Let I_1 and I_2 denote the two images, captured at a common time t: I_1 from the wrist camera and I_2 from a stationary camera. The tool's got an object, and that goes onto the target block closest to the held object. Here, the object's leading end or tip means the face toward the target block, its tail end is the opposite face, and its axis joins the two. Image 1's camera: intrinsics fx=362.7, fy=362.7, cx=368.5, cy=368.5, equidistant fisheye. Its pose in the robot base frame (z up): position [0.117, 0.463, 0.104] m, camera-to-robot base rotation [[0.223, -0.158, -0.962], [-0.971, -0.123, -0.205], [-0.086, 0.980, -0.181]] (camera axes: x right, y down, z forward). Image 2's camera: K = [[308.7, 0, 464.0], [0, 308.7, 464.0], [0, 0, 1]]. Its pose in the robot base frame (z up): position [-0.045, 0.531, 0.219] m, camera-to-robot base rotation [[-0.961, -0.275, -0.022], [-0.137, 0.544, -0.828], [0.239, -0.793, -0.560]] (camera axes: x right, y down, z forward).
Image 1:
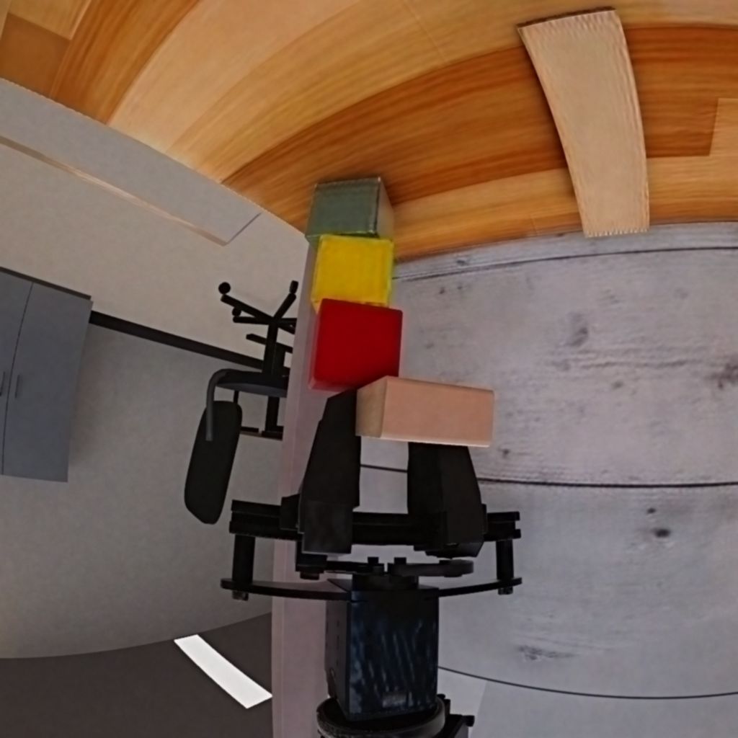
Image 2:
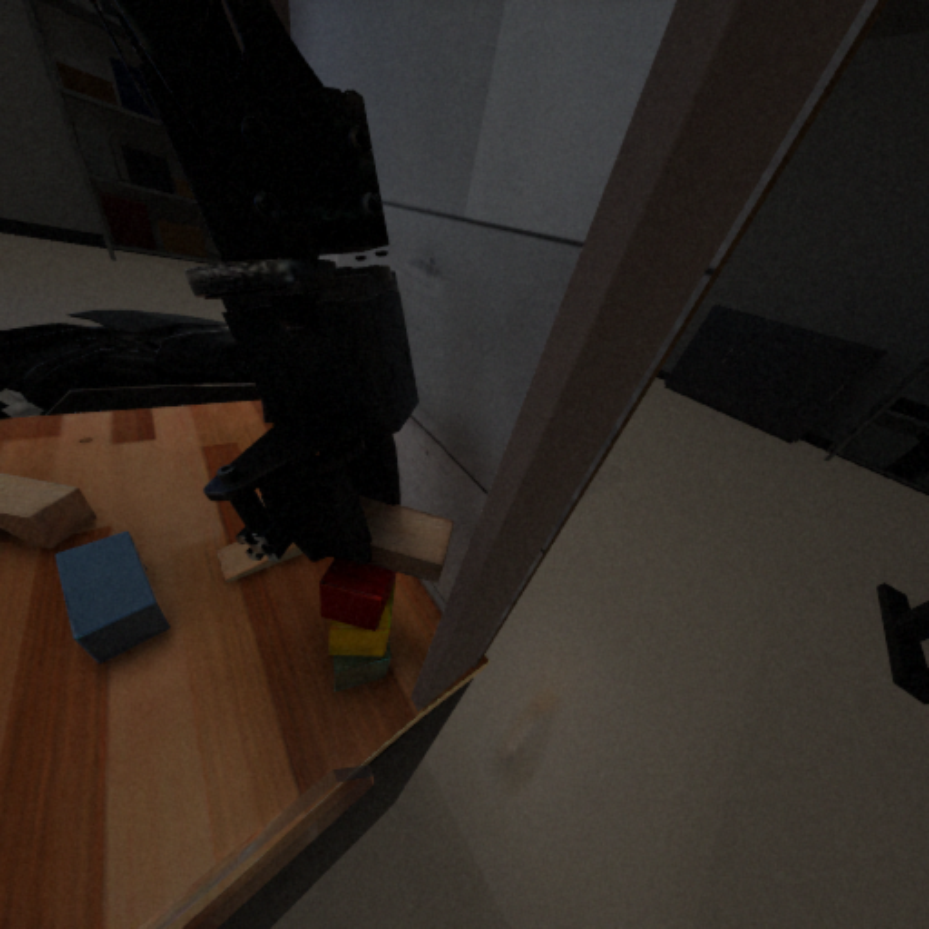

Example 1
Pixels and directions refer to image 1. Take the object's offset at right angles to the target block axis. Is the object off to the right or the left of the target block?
It's off to the right.

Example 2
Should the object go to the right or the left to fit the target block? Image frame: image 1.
It should go to the left.

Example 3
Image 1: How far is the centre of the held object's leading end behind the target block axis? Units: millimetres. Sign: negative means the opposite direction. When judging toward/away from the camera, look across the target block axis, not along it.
-6

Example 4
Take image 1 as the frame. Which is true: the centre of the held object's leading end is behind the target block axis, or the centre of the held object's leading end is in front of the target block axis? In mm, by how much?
In front, 6 mm

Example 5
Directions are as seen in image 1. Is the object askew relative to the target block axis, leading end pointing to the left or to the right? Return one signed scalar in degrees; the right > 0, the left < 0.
0.9

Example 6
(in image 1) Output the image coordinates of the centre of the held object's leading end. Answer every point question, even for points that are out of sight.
(390, 397)

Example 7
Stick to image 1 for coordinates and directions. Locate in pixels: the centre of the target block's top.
(348, 389)

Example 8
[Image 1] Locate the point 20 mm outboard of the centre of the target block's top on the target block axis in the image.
(343, 443)

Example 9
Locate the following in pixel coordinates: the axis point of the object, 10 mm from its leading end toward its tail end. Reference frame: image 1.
(388, 425)

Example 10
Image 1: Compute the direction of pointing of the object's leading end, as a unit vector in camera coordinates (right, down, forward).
[0.10, -0.98, 0.18]

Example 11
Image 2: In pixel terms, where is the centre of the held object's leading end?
(358, 535)

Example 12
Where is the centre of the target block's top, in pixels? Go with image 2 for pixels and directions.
(363, 564)

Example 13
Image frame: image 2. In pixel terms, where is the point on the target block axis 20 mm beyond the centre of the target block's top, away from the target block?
(366, 536)

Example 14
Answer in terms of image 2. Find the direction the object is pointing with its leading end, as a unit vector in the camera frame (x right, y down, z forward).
[-0.24, 0.78, 0.57]

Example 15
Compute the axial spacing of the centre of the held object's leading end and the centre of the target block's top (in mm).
2 mm

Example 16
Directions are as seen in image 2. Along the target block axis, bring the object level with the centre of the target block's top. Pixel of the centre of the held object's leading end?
(358, 537)

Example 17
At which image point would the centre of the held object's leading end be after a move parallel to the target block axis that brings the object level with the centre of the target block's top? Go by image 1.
(391, 391)

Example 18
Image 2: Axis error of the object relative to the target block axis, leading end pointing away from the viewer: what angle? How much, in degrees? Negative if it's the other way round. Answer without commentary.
0.9
